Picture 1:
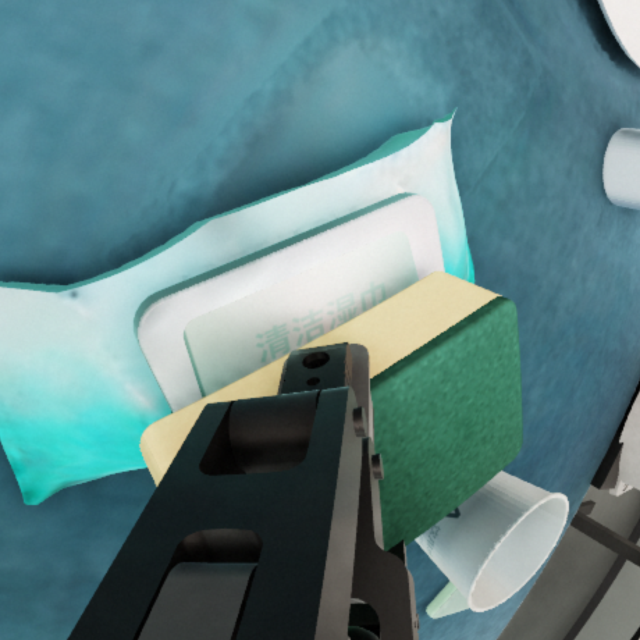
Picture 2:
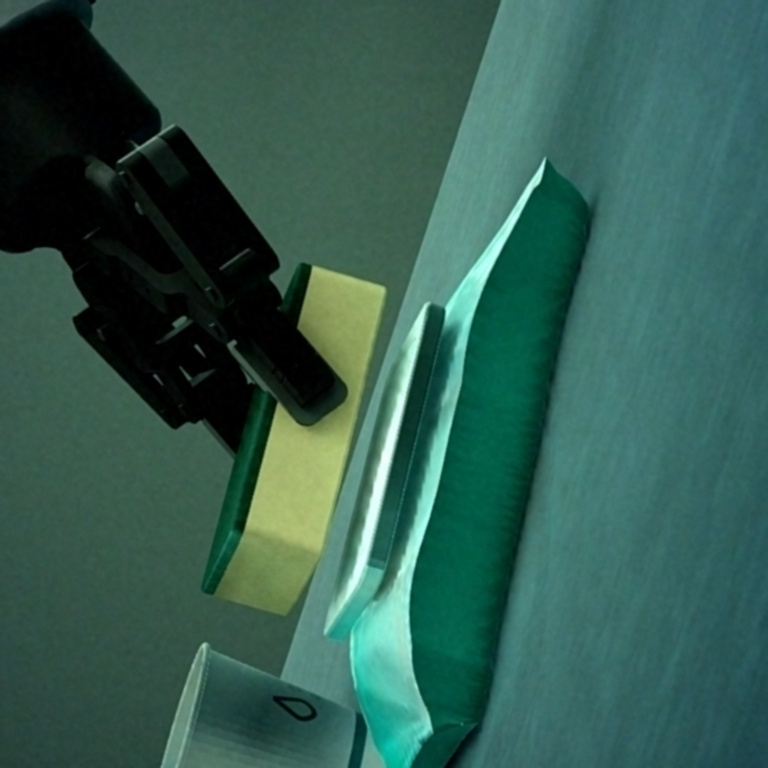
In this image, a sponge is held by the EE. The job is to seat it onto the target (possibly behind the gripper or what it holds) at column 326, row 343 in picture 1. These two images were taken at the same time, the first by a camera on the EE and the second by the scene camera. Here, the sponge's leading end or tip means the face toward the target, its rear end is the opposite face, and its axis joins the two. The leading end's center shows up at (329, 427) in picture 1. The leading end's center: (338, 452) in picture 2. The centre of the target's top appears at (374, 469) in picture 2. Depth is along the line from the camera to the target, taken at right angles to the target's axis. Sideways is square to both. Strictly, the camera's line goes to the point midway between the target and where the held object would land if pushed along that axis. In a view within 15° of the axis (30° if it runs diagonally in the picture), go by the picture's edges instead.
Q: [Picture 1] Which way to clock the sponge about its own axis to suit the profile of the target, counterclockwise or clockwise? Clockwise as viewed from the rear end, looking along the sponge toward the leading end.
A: clockwise
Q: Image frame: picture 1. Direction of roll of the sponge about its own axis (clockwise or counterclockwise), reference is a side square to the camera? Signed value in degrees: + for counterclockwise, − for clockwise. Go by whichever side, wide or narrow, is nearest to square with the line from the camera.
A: -22.3
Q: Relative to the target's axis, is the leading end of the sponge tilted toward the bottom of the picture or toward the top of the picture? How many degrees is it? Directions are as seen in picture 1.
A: up, 0.2°
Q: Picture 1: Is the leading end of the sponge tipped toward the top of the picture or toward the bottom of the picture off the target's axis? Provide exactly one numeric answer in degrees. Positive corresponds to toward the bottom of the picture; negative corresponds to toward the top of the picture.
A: -0.2
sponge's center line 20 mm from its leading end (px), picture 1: (367, 460)
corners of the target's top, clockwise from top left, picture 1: (128, 314), (435, 184), (456, 356), (211, 499)
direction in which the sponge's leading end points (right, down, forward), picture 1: [-0.50, -0.19, 0.84]
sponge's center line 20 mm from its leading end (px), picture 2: (282, 436)
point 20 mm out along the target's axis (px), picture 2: (317, 453)
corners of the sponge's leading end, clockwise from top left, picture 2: (391, 280), (322, 559), (285, 622), (352, 355)
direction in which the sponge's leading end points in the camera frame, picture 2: [0.95, 0.28, 0.11]
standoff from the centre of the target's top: 11.0 mm
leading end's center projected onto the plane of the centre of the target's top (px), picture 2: (368, 461)
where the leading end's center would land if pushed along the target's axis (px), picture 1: (311, 411)
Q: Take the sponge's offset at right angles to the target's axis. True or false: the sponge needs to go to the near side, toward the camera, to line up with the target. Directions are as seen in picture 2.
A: True
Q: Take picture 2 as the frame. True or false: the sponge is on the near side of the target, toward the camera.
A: False
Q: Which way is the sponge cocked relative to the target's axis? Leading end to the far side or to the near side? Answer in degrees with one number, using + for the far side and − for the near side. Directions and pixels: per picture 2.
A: -0.2
